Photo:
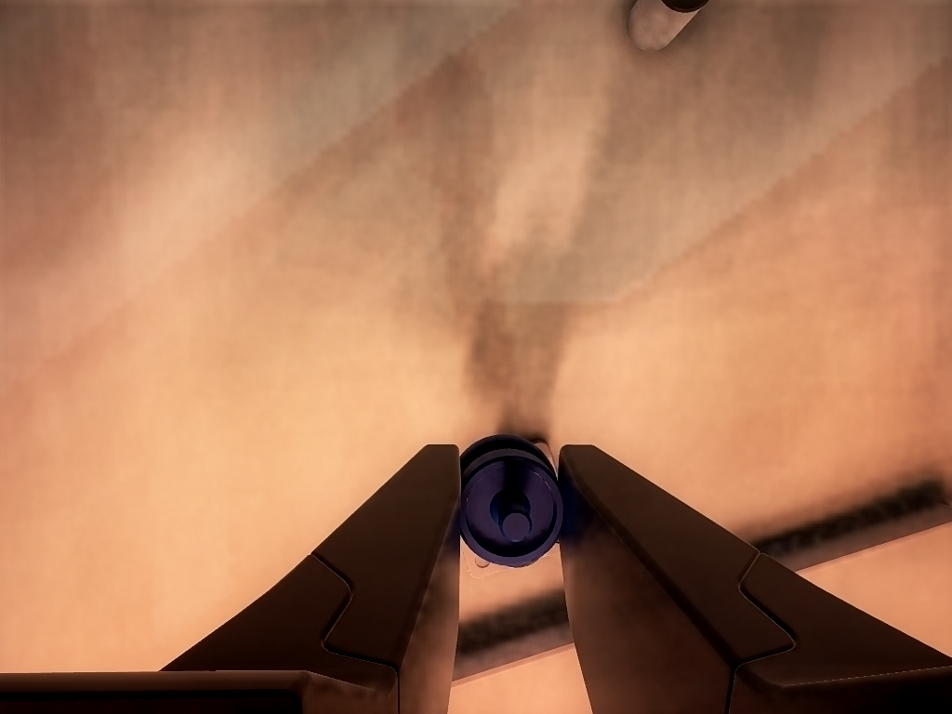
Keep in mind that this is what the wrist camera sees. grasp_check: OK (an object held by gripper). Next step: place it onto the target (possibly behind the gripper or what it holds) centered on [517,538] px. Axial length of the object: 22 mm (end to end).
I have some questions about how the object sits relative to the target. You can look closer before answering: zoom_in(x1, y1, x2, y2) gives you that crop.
zoom_in(370, 350, 670, 650)
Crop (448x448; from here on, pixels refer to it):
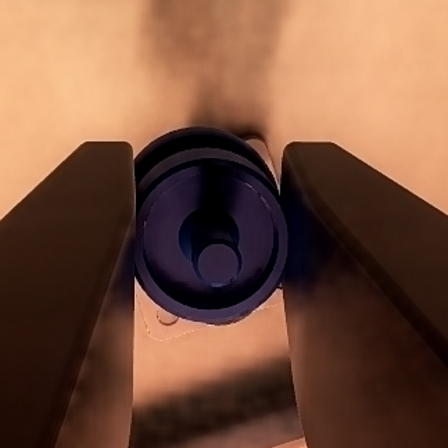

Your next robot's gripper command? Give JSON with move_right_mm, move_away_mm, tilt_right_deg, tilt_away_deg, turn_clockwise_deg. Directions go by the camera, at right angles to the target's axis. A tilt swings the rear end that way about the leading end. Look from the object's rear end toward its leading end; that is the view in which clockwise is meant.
{"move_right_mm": -0.1, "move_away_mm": 7.6, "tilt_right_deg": 0, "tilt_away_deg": 1, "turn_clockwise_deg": 0}

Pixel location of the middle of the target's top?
[220, 281]

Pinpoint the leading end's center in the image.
[197, 204]

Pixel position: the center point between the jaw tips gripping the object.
[194, 202]

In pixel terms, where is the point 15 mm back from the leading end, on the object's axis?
[210, 242]

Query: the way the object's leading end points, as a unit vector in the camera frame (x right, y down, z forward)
[-0.04, -0.05, 1.00]

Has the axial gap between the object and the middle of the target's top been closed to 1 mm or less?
Yes

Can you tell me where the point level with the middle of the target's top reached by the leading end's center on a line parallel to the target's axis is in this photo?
[197, 203]

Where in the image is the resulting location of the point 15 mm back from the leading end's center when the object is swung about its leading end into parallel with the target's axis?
[211, 246]
